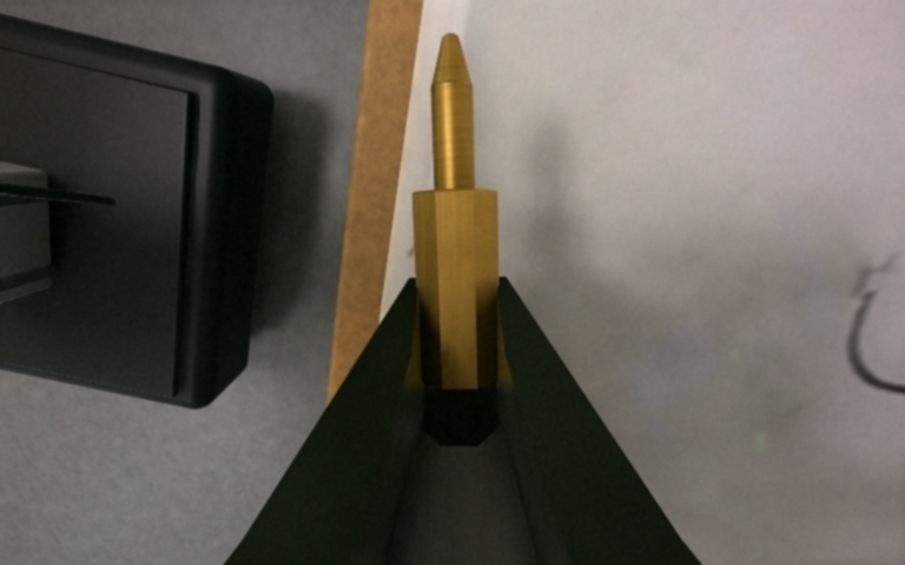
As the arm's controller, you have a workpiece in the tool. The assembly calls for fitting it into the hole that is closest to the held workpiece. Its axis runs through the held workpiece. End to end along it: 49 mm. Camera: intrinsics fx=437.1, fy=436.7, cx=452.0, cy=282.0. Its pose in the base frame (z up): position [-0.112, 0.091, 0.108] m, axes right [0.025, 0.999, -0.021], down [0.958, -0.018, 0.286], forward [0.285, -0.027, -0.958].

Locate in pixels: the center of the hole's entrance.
x=459, y=407
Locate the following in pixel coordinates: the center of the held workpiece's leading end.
x=460, y=375
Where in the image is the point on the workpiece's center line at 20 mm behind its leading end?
x=456, y=246
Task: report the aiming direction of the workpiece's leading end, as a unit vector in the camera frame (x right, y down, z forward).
[0.03, 0.99, 0.14]
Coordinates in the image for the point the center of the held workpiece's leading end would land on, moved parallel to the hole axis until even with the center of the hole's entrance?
x=460, y=392
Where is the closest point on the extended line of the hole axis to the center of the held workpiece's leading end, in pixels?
x=459, y=390
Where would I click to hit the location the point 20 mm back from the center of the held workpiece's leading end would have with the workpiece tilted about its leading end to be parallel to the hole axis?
x=457, y=269
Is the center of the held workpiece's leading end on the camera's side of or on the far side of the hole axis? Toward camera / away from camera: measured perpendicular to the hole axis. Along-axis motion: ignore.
Far side
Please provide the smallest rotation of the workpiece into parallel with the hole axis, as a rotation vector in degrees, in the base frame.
[0, 28, -1]
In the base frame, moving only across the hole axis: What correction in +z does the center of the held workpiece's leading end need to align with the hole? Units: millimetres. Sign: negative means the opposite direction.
2.8
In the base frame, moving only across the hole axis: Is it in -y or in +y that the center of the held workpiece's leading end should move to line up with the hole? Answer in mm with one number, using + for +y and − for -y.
-0.2
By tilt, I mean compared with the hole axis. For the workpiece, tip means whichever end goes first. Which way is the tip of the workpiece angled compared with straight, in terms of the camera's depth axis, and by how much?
Toward the camera, 28°
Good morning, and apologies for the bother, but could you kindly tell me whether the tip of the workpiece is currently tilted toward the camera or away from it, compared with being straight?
Toward
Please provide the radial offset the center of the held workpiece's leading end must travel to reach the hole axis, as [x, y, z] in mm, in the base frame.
[1.0, -0.2, 2.8]
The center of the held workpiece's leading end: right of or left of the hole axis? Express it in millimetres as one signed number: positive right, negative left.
0.3
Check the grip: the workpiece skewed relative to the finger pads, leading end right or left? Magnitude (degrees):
0°
